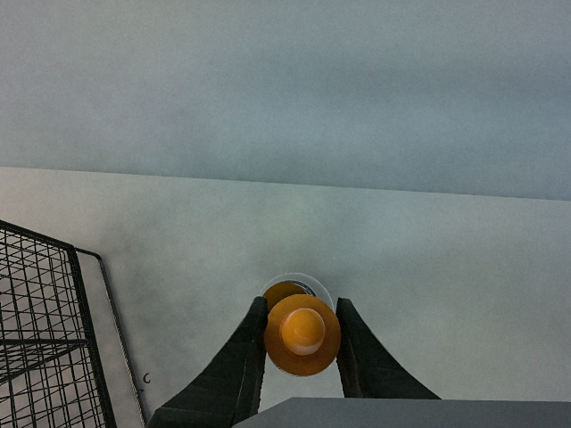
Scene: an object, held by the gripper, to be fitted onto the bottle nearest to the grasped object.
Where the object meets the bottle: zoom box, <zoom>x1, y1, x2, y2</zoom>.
<zoom>230, 210, 400, 380</zoom>
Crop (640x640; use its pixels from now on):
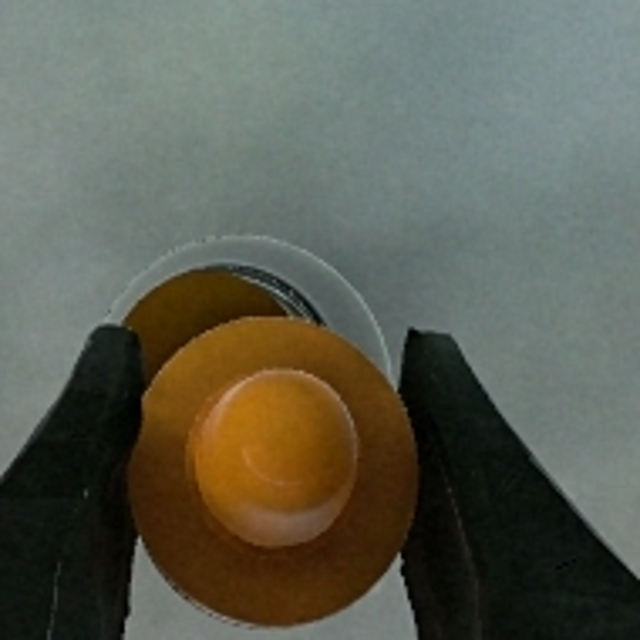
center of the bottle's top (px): [206, 373]
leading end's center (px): [265, 476]
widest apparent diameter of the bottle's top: 210 px
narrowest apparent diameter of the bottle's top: 198 px
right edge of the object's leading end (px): [402, 477]
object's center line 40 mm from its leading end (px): [287, 447]
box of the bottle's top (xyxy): [107, 271, 306, 481]
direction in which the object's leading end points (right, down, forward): [0.00, 0.42, 0.91]
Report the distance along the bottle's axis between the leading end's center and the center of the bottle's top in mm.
Unclear from nearly end-on: roughly 0 to 15 mm. A look from the side would help.
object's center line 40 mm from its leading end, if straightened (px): [248, 495]
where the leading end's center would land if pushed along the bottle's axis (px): [268, 473]
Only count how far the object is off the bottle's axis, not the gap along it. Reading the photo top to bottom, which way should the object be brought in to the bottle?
Toward the top
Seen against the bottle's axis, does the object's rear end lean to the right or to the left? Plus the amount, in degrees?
right, 5°
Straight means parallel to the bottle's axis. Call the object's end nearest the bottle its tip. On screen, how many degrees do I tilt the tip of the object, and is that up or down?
6°, up
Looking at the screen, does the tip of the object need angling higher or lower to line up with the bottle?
Higher
